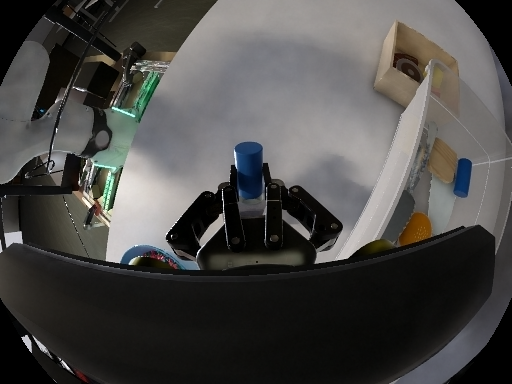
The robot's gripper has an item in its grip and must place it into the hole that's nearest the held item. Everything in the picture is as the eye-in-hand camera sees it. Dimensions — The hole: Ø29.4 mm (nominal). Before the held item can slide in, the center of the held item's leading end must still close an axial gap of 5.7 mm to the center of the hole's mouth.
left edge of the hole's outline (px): (238, 198)
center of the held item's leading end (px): (250, 191)
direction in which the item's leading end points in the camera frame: [0.02, 0.76, 0.65]
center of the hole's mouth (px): (251, 197)
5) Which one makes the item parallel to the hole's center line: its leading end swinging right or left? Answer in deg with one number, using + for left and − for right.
-1
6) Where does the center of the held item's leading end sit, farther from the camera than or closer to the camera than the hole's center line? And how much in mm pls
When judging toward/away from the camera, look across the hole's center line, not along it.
Hard to tell from this view: probably between 1.0 mm closer and 9.0 mm farther. A closer look or another angle would help.
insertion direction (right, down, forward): [0.05, 0.88, 0.47]
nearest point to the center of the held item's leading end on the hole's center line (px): (250, 193)
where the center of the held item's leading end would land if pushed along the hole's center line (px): (251, 195)
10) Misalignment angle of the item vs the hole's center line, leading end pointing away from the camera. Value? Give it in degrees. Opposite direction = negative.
13
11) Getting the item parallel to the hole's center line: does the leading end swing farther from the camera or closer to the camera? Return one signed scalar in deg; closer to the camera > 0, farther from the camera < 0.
13
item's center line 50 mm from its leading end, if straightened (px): (248, 149)
